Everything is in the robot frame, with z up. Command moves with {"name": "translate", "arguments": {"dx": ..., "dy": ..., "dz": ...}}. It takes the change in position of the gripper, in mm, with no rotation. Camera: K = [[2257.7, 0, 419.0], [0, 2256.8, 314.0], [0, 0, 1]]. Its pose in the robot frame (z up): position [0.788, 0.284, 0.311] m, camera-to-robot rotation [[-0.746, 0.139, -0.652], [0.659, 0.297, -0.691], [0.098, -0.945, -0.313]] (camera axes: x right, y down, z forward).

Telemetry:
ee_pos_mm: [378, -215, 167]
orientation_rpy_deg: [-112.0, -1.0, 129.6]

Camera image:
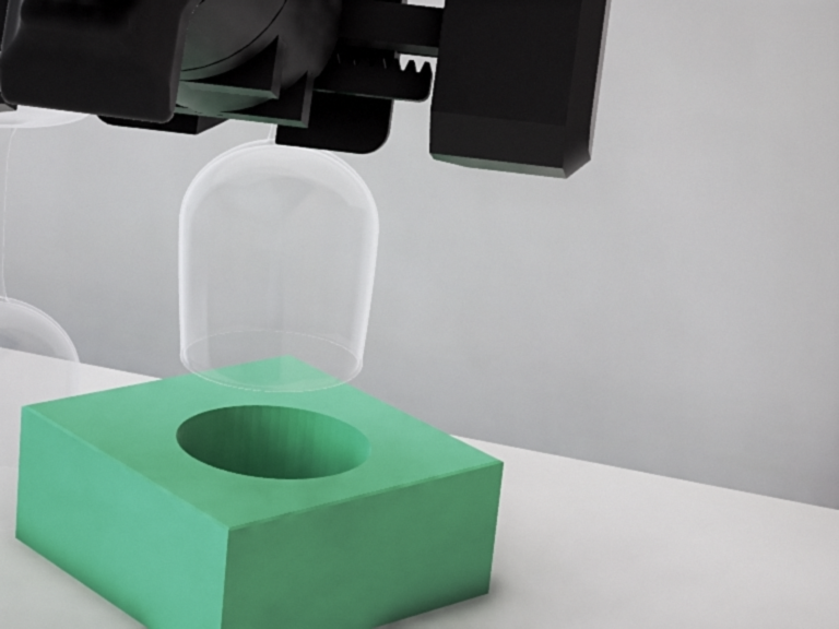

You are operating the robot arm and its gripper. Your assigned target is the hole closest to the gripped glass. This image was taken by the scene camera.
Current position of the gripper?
[378, -215, 167]

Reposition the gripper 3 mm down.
{"name": "translate", "arguments": {"dx": 0, "dy": 0, "dz": -3}}

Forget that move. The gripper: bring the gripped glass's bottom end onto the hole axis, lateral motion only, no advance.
{"name": "translate", "arguments": {"dx": 1, "dy": 5, "dz": 0}}
